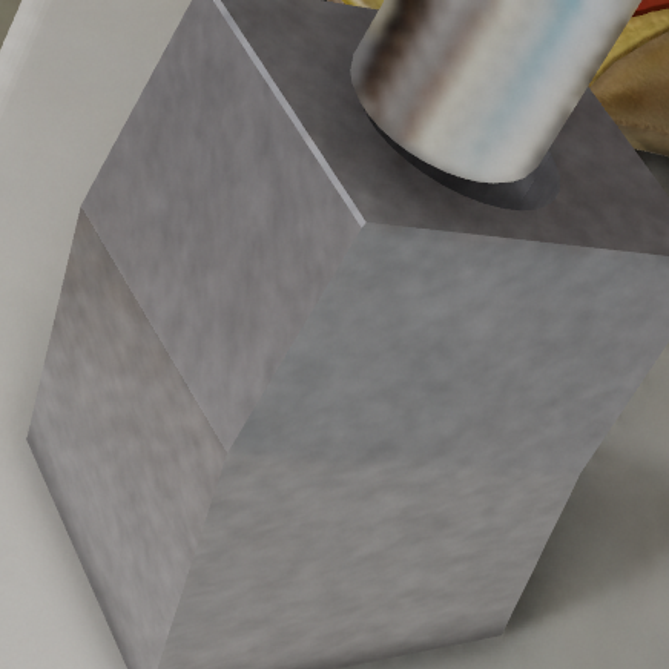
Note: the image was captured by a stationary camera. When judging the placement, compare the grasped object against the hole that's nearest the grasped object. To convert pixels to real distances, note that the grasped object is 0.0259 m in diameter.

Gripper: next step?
Shift the grasped object 3.1 mm right and 10.5 mm away from the camera. Then slide it straight in.
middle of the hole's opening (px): (460, 135)
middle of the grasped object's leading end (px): (441, 118)
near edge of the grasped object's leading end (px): (414, 162)
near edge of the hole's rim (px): (434, 180)
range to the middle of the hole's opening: 44.2 cm
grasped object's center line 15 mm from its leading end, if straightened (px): (499, 20)
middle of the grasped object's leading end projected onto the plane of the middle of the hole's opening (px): (419, 154)
